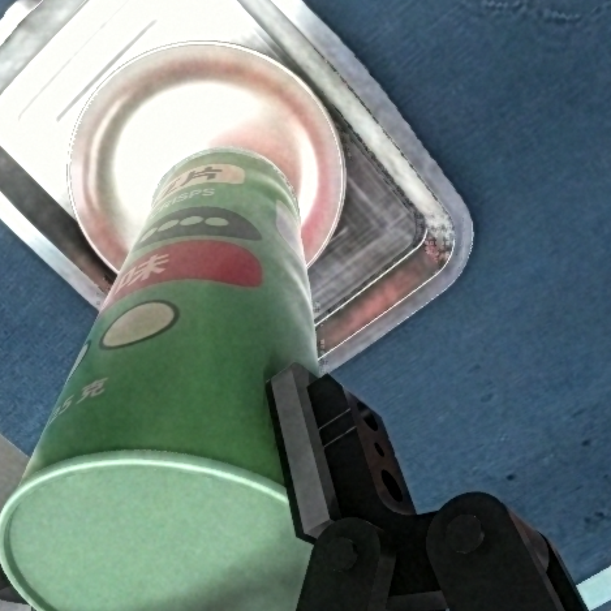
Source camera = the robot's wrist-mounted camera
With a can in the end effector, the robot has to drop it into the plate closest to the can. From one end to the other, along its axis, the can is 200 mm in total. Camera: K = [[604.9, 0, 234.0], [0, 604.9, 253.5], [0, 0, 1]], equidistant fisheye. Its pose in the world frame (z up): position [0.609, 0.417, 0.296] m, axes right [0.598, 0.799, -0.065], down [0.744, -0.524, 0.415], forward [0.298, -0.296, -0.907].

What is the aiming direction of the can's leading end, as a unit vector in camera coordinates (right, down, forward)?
[0.04, -0.40, 0.91]

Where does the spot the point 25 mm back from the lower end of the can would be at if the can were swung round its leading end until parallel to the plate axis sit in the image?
(221, 239)

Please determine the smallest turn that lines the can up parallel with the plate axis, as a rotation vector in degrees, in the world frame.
[1, 0, 0]

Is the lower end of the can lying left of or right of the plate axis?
Right

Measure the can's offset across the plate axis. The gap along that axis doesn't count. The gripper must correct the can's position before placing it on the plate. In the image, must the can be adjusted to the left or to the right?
To the left

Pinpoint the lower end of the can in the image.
(225, 218)

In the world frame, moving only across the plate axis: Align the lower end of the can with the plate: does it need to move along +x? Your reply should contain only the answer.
No

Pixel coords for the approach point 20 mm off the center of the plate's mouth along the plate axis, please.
(197, 197)

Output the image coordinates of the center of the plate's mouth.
(202, 183)

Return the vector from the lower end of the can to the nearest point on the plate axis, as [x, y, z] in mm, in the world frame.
[-18.2, -1.5, 0.0]

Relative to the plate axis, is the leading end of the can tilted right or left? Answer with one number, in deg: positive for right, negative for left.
-0.9

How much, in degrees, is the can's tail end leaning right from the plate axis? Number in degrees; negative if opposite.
+0.9

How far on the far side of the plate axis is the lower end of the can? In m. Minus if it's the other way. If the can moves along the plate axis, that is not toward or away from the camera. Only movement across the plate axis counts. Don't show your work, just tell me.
+0.010

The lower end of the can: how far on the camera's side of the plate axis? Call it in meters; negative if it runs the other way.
-0.010

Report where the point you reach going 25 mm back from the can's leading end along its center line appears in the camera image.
(222, 238)

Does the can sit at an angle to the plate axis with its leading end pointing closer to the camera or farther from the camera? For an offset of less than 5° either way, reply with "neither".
neither

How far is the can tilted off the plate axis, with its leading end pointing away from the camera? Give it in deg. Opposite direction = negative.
+1.0

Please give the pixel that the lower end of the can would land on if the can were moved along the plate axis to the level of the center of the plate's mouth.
(227, 210)

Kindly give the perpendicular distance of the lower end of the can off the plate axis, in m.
0.018
